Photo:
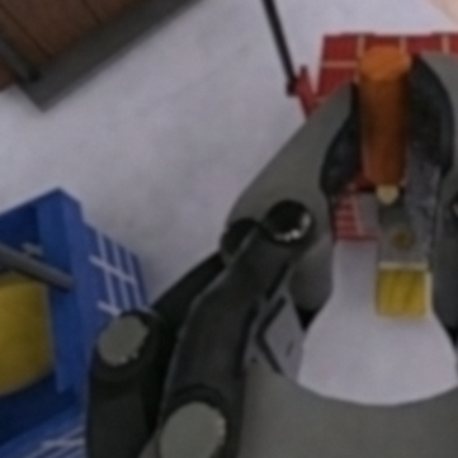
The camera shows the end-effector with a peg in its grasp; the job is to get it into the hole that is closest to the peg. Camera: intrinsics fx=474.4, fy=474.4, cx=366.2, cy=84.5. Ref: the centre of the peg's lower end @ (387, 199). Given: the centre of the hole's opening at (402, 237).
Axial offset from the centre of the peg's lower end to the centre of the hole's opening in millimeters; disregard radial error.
19.6 mm
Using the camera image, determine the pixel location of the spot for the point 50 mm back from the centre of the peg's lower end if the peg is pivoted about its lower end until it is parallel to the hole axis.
(383, 118)
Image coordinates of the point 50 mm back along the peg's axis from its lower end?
(384, 87)
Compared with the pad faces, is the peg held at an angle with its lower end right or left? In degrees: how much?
0 deg
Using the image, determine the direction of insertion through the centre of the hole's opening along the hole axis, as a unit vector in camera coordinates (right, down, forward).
[0.06, 0.59, 0.81]
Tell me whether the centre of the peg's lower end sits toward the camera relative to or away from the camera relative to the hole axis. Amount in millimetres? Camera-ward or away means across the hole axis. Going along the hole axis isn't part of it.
Away, 6.3 mm
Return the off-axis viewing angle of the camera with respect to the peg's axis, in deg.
34 deg
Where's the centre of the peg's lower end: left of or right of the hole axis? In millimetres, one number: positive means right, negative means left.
-4.6
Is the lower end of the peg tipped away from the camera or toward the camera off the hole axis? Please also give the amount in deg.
Toward, 11 deg
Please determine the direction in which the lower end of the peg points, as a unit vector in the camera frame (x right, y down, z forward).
[0.05, 0.74, 0.67]
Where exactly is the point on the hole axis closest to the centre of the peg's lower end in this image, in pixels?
(402, 217)
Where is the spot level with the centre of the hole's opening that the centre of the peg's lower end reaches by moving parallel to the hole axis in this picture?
(388, 220)
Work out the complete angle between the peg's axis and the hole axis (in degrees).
11 deg
